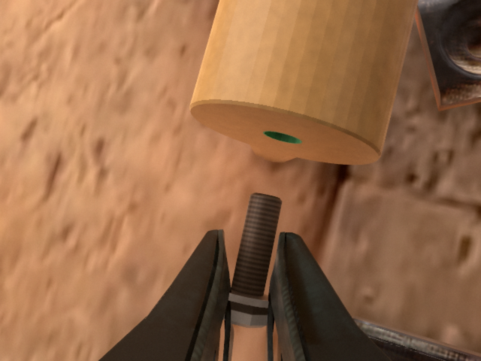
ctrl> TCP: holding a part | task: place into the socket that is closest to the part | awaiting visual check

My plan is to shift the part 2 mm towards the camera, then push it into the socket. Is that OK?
Not yet. That move goes the wrong way. Tilt the part's tail end 3 deg left, pivoting on its leading end. Move the part 2 mm away from the camera. Then slide it straight in.
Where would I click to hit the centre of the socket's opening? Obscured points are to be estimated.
[282, 137]
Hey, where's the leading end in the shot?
[266, 195]
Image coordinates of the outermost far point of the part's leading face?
[266, 196]
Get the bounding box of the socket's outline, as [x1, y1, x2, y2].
[264, 131, 300, 143]
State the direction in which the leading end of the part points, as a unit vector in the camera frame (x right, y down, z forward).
[0.20, -0.97, 0.10]
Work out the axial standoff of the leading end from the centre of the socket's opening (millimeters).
13 mm
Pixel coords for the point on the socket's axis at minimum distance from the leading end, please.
[266, 196]
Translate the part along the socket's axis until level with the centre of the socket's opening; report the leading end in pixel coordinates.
[282, 135]
